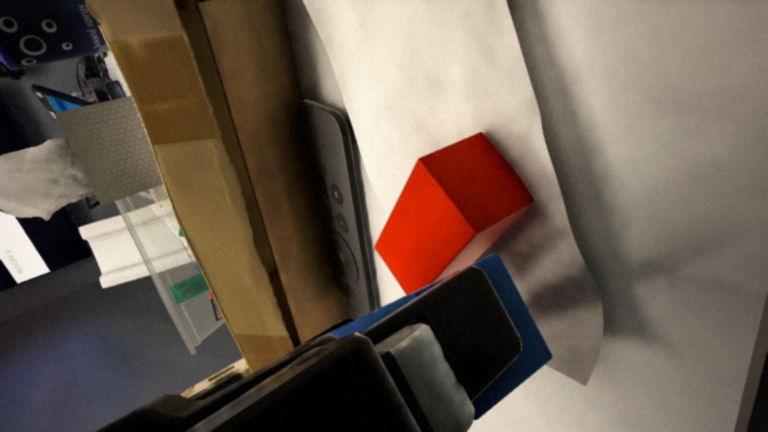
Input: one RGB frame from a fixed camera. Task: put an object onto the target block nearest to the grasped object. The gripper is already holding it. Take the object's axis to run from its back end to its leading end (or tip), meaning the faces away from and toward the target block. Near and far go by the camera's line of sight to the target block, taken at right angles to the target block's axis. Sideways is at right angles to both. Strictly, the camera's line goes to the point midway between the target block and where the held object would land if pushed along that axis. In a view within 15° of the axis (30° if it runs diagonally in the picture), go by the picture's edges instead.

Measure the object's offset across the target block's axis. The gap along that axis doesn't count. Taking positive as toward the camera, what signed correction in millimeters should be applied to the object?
-7.7 mm
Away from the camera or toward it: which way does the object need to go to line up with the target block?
away
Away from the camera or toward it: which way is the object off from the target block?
toward
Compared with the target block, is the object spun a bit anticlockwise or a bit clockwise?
clockwise
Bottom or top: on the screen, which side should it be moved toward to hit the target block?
top
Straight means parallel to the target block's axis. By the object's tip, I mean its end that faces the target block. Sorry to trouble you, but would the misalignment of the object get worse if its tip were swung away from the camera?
Yes
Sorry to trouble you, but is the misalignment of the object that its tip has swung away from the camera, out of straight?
Yes
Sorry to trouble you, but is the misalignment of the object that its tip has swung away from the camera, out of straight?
Yes
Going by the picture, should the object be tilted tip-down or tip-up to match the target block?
tip-up
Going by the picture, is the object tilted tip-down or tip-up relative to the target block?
tip-down
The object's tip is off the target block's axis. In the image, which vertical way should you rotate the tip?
Up
